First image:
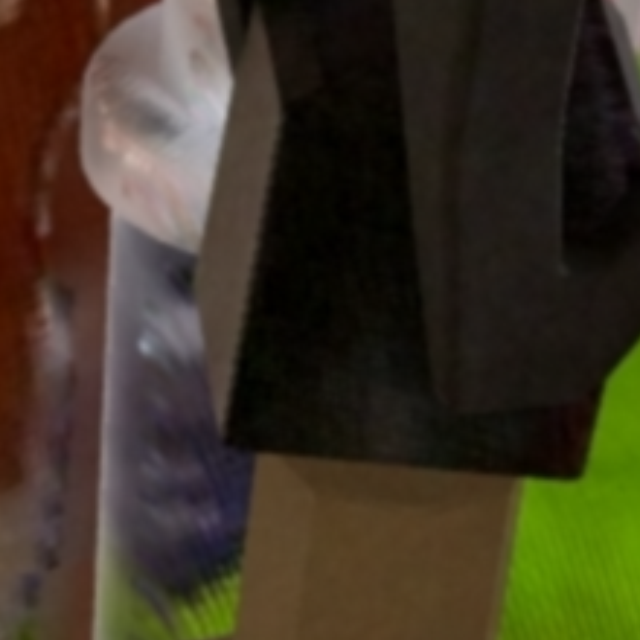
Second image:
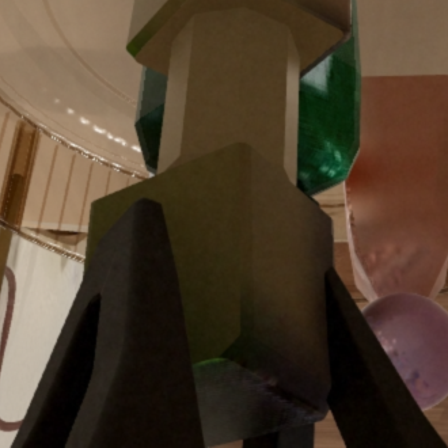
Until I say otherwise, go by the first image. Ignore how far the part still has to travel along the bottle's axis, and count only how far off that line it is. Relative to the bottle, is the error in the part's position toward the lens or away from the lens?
Away from the lens
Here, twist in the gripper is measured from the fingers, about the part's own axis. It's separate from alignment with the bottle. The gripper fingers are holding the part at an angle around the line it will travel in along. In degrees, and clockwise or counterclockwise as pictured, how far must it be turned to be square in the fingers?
23 degrees, counterclockwise
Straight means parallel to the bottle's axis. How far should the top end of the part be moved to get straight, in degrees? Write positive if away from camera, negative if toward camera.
-3°
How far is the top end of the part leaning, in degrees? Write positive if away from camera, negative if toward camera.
+3°
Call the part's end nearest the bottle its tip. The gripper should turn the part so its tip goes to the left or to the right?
So the tip goes to the right.
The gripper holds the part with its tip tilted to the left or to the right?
The tip is tilted to the left.
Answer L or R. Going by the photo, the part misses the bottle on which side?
L
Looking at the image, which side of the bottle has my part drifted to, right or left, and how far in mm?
Left, 2 mm
